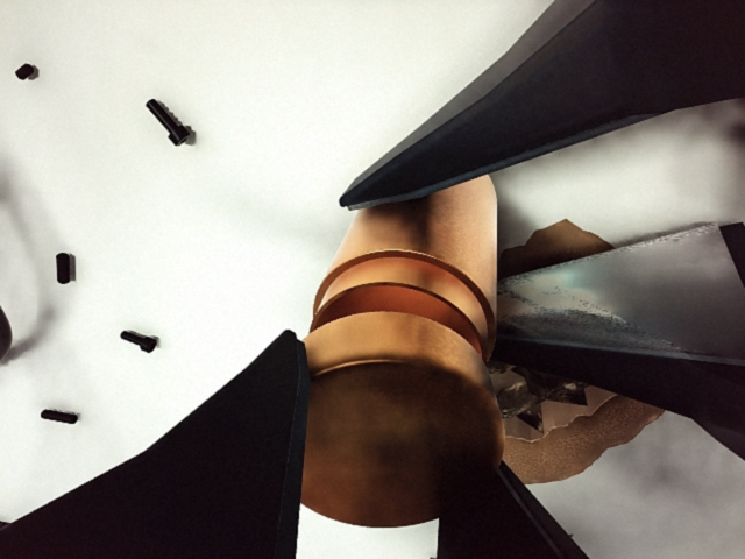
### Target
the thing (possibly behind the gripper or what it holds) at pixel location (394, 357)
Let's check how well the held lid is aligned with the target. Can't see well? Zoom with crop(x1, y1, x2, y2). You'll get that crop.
crop(250, 219, 590, 559)
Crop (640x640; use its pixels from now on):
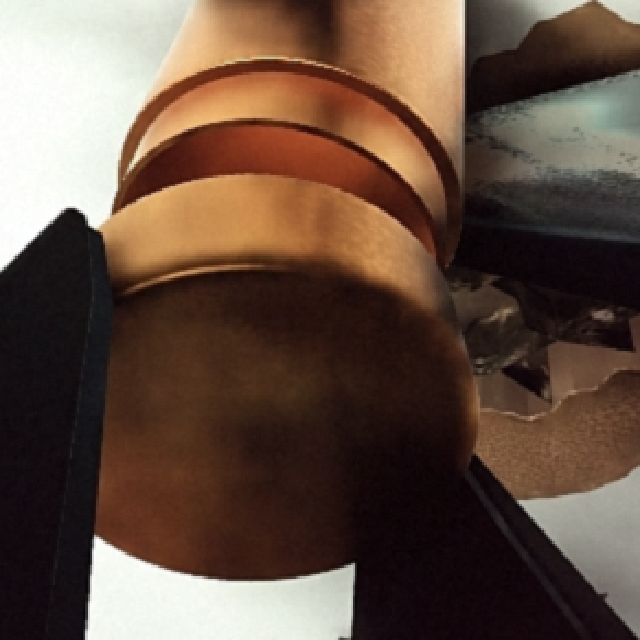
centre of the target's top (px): (272, 260)
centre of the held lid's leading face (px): (250, 344)
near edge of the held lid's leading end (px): (287, 174)
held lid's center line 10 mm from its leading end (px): (251, 439)
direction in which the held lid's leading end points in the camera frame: [0.01, -0.49, 0.87]
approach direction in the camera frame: [0.19, -0.54, 0.82]
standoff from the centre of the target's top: 10.0 mm
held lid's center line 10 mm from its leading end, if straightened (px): (225, 443)
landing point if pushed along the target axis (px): (269, 262)
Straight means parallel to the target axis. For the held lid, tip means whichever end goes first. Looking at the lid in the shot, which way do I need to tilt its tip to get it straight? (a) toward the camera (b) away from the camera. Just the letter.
a
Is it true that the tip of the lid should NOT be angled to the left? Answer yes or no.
yes
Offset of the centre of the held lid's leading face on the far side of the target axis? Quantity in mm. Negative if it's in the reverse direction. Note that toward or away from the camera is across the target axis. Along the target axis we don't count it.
0.3
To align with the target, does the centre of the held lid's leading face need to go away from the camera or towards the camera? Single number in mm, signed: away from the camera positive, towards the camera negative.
-0.3
